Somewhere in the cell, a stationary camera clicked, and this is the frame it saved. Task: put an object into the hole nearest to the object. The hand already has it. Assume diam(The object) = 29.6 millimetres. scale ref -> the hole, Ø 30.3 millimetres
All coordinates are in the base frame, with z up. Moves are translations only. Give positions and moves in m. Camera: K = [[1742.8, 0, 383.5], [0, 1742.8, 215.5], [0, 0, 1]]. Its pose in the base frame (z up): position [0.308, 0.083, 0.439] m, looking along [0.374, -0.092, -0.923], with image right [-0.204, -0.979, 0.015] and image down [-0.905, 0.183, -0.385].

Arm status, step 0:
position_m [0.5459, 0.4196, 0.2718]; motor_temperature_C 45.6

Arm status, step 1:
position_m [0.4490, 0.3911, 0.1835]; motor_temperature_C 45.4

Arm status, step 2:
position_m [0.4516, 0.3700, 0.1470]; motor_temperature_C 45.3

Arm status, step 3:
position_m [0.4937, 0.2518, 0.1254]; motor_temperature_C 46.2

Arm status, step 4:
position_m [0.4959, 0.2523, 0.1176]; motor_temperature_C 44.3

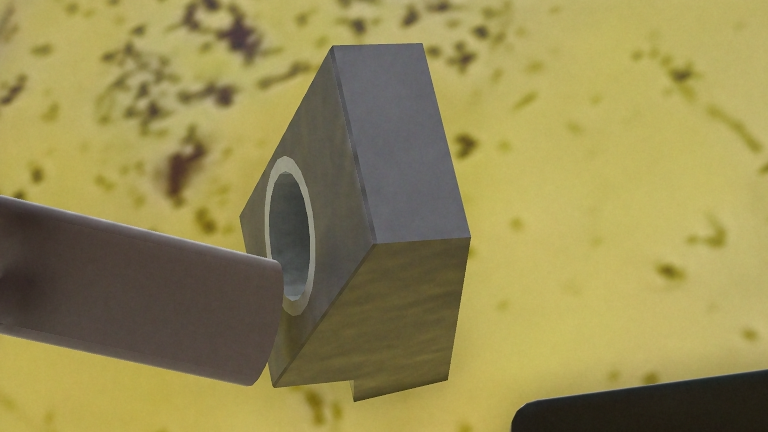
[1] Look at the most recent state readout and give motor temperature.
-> 44.3 C
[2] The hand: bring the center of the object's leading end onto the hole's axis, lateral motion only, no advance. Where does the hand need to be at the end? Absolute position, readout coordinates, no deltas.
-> [0.5148, 0.2505, 0.1234]
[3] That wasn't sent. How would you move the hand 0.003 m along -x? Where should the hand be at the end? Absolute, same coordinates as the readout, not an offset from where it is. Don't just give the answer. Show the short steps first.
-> Now at [0.4959, 0.2523, 0.1176]
Move by [-0.0030, 0.0000, 0.0000]
x: 0.4959 - 0.0030 = 0.4929
y: 0.2523 + 0.0000 = 0.2523
z: 0.1176 + 0.0000 = 0.1176
So: [0.4929, 0.2523, 0.1176]
